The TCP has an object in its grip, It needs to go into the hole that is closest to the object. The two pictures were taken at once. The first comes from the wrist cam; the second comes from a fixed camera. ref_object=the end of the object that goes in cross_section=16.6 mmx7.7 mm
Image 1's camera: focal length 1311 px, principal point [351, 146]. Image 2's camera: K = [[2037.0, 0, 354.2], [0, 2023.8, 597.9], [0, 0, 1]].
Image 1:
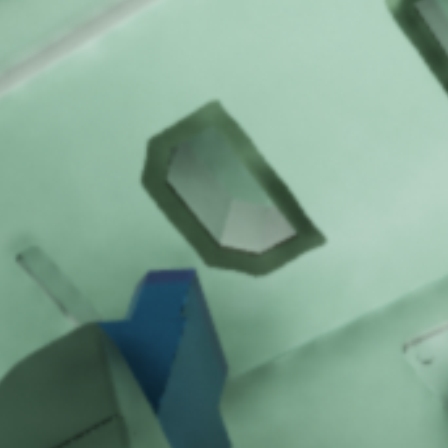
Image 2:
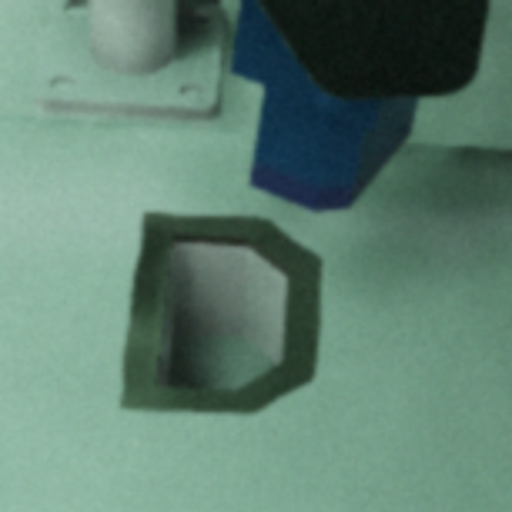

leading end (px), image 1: [181, 321]
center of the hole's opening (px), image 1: [223, 198]
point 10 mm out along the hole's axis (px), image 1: [209, 244]
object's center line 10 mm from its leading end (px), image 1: [162, 383]
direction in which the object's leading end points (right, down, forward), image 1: [0.12, -0.60, 0.79]
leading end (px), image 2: [336, 152]
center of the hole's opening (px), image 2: [225, 312]
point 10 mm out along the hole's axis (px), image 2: [227, 218]
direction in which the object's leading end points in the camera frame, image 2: [-0.17, 0.68, 0.72]
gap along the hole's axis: 12.2 mm
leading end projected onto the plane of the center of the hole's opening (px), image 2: [328, 268]
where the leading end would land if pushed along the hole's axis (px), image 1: [199, 262]
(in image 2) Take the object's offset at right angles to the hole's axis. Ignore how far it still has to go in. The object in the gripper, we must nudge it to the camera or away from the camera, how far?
To the camera, 6.2 mm.
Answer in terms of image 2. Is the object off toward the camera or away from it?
away
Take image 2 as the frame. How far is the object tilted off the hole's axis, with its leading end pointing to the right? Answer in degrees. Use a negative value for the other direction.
-5.9
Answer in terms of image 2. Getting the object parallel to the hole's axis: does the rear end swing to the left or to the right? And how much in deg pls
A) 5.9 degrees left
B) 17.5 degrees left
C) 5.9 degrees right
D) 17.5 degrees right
A
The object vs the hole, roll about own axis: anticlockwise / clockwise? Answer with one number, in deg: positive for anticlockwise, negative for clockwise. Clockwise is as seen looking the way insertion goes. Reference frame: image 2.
-21.4
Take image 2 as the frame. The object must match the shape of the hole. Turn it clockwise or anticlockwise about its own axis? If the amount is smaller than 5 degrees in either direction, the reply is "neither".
anticlockwise
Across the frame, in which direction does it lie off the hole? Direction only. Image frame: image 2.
right
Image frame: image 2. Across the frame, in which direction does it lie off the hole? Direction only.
right
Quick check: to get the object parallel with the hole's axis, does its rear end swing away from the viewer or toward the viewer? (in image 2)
toward
